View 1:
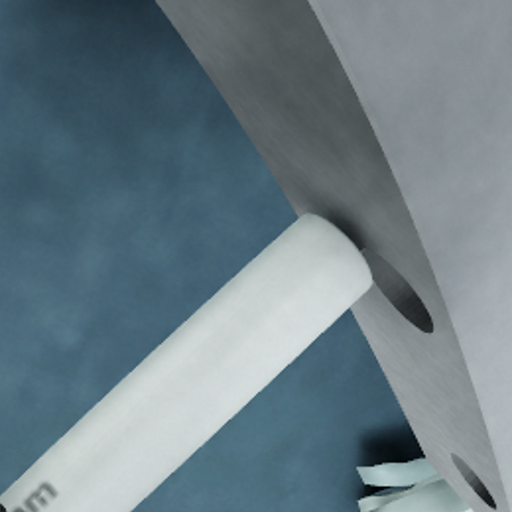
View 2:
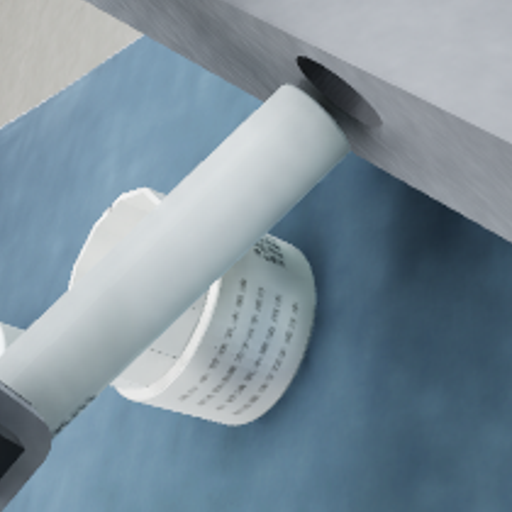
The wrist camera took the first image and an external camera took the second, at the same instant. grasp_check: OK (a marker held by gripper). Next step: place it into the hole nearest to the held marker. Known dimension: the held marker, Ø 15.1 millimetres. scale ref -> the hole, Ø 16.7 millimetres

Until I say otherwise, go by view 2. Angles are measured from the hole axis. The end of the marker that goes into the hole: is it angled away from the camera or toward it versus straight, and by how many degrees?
Away from the camera, 2°
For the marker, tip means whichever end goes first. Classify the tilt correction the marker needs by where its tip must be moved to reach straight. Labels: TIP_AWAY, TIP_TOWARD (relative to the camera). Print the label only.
TIP_TOWARD
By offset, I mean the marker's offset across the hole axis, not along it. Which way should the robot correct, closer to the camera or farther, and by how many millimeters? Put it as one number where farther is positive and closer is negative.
-11 mm
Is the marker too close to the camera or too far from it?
Too far
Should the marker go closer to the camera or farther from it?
Closer
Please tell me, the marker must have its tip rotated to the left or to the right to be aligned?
To the left.
